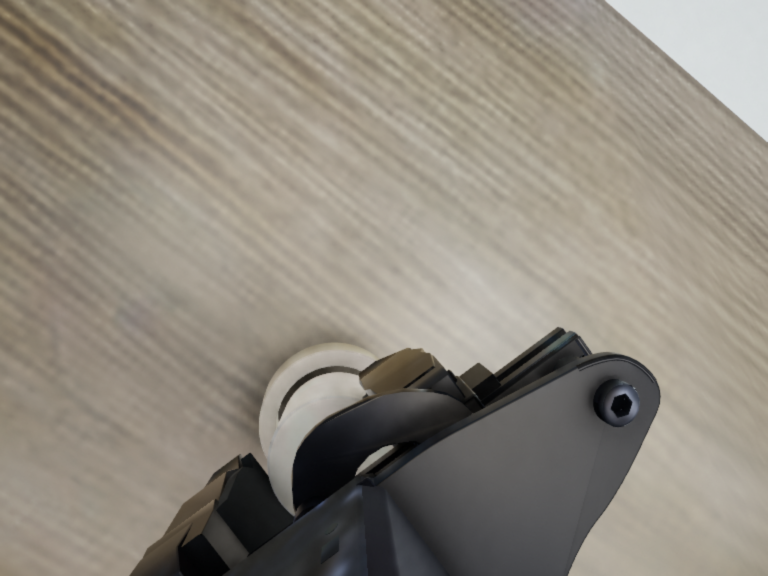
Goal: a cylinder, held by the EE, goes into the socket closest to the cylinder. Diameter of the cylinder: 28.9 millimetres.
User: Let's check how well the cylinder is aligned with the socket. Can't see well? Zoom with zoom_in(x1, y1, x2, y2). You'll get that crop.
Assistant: zoom_in(200, 310, 430, 540)
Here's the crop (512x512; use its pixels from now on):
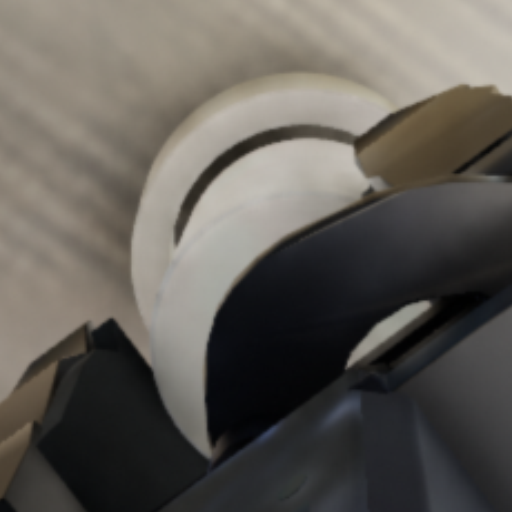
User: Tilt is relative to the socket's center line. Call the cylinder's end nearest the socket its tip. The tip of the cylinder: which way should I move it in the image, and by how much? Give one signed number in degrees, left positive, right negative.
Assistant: 4°
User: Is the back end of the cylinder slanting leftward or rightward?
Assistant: It slants leftward.
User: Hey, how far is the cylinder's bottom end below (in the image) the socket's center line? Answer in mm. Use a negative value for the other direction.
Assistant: -1.7
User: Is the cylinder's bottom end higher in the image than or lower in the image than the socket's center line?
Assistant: higher
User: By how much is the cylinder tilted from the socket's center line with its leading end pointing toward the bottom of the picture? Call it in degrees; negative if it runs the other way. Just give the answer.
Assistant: 1
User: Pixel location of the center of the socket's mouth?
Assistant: [303, 256]
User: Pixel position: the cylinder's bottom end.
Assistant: [308, 264]
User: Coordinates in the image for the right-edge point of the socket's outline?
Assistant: [434, 252]
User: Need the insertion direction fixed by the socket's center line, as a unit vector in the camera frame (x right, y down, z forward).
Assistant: [-0.13, -0.05, 0.99]
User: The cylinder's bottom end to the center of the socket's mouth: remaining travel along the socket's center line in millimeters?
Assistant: Can't tell exactly when looking along the axis: about 0 to 14 mm. A side view would help.
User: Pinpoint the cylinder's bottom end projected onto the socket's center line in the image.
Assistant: [308, 278]
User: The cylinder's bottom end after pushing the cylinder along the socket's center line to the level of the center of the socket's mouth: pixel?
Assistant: [303, 242]
